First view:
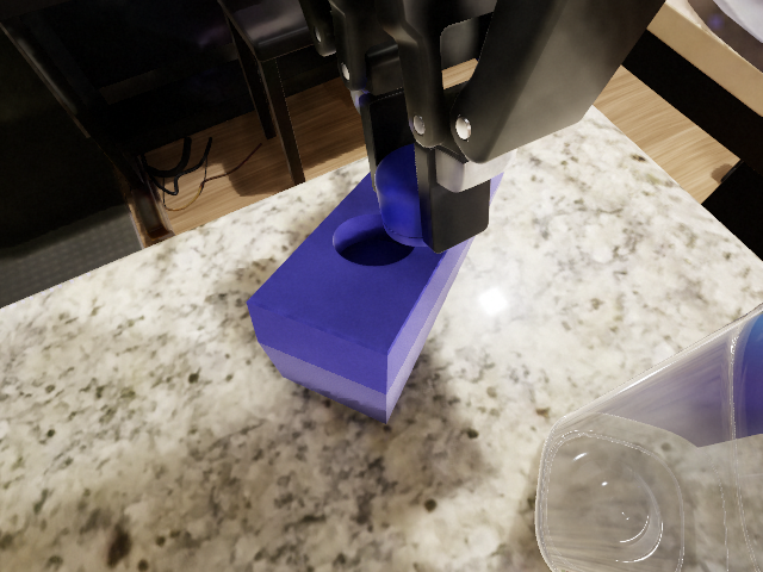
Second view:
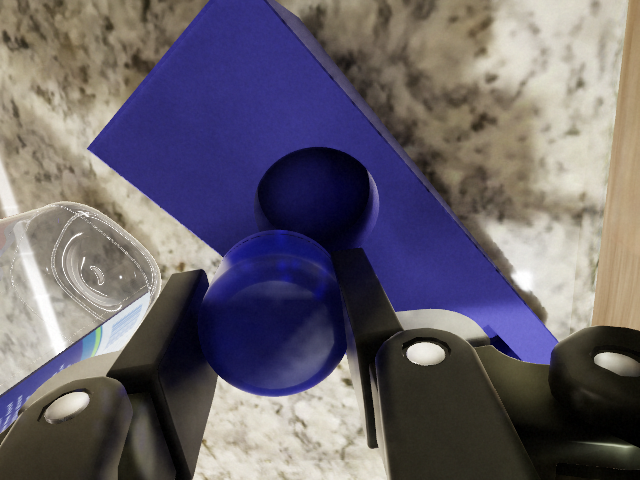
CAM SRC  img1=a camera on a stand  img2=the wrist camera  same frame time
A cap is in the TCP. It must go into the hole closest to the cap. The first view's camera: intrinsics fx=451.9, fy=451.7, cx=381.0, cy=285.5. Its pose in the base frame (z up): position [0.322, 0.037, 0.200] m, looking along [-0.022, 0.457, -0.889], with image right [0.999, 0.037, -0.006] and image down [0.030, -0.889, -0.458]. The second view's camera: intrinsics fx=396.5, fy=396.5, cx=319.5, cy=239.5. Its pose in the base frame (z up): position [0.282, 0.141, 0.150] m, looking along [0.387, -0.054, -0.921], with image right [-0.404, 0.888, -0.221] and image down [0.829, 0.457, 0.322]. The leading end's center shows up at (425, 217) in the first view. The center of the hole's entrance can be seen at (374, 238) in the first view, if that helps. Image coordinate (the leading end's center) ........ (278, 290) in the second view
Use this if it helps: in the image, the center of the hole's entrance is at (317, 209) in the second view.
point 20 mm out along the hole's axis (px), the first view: (374, 193)
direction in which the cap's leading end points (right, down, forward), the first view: [0.18, 0.65, 0.74]
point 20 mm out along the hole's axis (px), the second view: (323, 246)
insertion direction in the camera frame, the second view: [-0.07, -0.45, 0.89]
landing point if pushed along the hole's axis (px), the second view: (279, 264)
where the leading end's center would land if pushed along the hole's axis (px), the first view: (423, 244)
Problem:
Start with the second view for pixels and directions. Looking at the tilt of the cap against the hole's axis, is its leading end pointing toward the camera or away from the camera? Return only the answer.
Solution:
away
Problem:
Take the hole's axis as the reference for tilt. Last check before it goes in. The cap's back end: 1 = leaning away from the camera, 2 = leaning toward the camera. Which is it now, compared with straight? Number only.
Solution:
2
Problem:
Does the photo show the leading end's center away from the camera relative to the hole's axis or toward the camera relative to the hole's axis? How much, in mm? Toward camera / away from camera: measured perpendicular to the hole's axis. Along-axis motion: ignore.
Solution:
away, 15.5 mm
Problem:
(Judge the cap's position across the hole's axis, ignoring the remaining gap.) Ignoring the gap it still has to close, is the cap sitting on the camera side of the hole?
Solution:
No
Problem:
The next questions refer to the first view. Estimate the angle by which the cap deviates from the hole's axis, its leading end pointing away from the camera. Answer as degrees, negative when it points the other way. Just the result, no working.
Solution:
4.6
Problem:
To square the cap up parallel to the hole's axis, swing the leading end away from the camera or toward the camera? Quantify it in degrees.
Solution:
toward, 4.6°
